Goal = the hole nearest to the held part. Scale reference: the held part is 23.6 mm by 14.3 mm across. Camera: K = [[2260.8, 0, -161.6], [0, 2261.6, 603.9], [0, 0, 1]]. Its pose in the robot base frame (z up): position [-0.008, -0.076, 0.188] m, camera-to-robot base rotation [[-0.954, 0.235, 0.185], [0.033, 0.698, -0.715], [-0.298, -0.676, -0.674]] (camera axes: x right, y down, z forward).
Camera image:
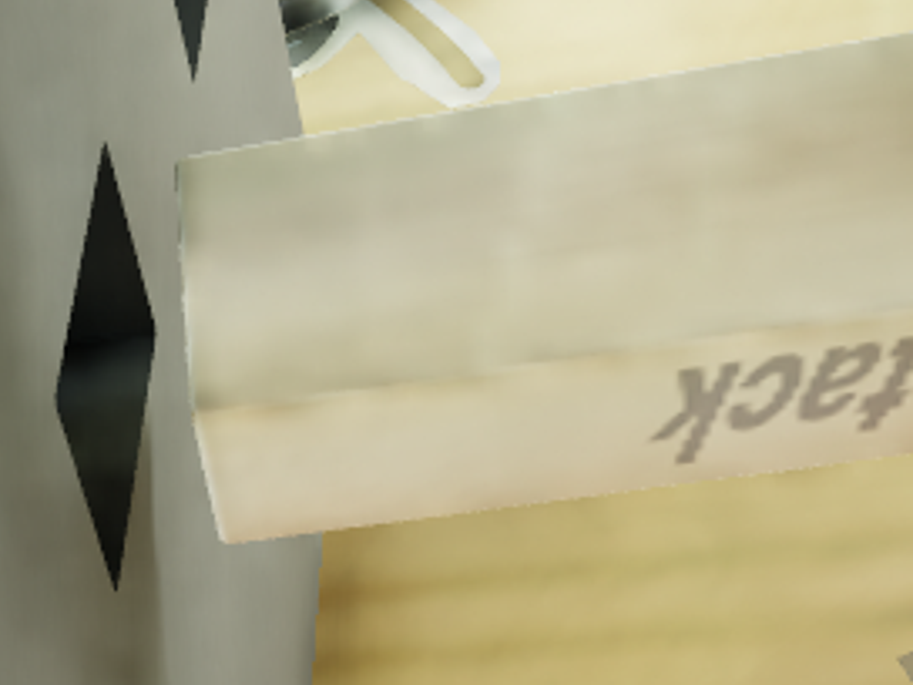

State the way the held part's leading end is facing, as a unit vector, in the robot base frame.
[0.99, -0.12, 0.04]
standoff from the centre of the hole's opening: 6.1 mm
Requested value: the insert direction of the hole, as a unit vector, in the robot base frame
[0.97, -0.24, 0.00]
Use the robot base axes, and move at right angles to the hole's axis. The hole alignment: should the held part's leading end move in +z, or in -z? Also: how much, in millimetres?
0.3 mm -z
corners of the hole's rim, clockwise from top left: (104, 135), (157, 331), (116, 597), (53, 400)
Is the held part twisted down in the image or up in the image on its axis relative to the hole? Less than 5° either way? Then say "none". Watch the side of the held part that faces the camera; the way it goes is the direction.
down
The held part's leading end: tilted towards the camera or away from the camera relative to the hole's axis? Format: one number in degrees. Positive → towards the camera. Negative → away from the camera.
7
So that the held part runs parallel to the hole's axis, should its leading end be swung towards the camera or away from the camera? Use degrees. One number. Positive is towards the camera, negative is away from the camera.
-7
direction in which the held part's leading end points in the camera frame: [-0.96, 0.13, 0.24]
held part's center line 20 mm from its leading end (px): (498, 304)
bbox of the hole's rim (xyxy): [53, 135, 157, 597]
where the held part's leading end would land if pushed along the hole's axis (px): (109, 359)
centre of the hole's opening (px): (110, 362)
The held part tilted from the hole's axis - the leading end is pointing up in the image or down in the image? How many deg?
3° down
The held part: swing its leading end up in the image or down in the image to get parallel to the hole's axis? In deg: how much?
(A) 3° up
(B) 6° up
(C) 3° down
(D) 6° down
A
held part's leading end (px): (196, 349)
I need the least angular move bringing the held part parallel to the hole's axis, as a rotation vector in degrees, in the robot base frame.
[1, 2, -7]
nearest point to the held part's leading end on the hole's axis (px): (197, 353)
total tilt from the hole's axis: 7°
